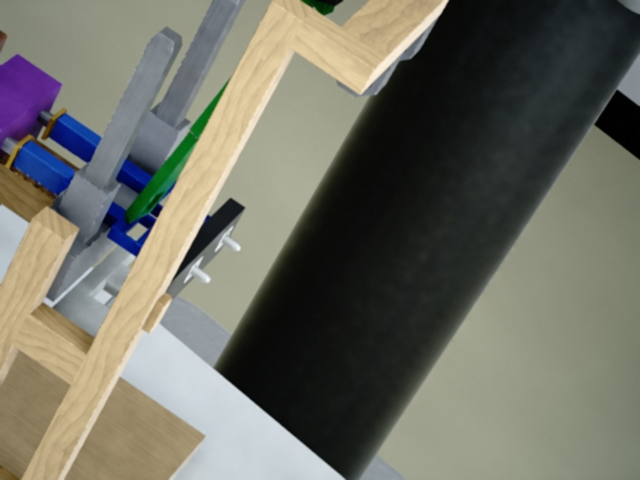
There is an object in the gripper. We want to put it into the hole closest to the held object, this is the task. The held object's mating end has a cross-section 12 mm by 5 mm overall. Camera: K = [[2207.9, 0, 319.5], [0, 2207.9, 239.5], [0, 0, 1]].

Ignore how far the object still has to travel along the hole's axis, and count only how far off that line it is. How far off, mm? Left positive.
4 mm
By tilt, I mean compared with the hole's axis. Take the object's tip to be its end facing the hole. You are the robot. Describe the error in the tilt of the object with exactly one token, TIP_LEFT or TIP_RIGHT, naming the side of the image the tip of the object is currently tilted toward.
TIP_LEFT
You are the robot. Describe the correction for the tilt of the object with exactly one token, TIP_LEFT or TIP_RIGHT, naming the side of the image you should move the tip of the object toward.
TIP_RIGHT
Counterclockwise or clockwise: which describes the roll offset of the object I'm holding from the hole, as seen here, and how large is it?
Clockwise, 11°.
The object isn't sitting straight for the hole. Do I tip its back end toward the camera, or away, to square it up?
Away
